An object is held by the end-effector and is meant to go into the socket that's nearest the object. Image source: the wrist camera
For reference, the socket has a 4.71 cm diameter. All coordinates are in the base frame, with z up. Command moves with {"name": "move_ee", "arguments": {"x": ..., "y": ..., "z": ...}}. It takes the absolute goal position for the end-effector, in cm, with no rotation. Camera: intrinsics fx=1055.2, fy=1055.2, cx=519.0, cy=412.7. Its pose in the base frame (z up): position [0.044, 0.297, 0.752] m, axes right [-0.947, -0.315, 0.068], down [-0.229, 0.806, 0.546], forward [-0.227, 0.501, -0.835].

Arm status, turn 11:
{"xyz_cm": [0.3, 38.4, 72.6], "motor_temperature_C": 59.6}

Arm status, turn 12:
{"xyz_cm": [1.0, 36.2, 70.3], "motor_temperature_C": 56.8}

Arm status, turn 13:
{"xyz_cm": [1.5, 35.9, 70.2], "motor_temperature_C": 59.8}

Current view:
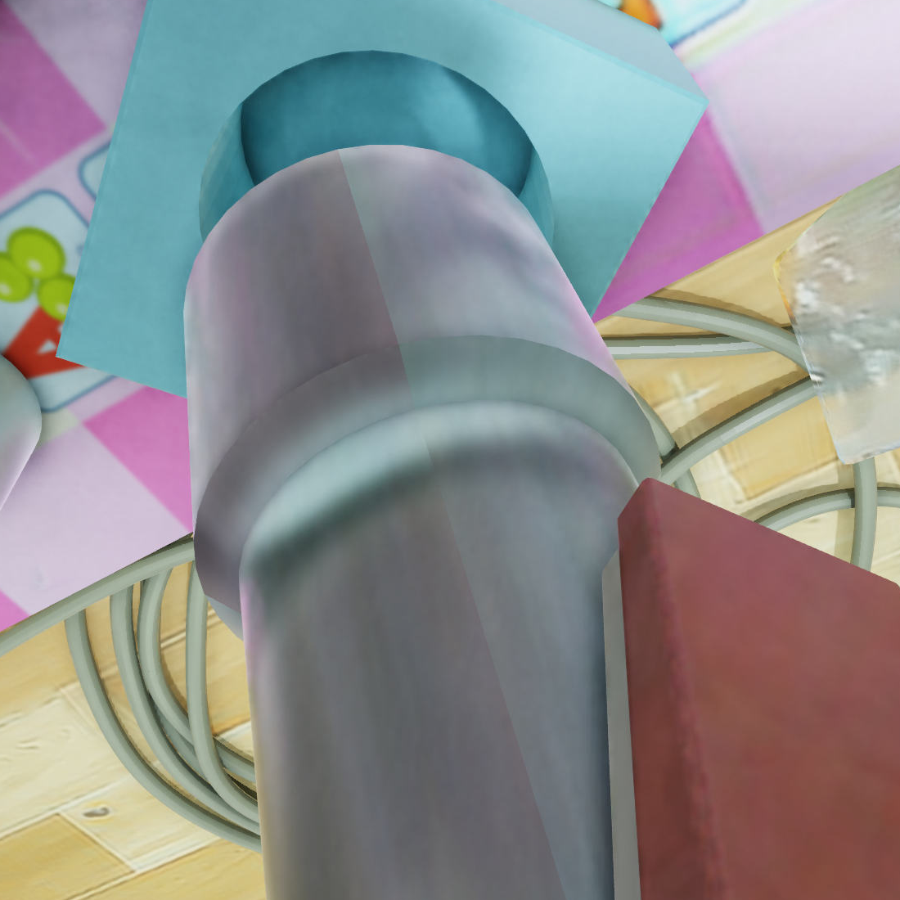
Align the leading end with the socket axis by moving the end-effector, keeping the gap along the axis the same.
{"name": "move_ee", "arguments": {"x": 1.6, "y": 35.7, "z": 70.2}}
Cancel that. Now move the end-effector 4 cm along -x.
{"name": "move_ee", "arguments": {"x": -2.5, "y": 35.9, "z": 70.2}}
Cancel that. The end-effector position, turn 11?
[0.3, 38.4, 72.6]
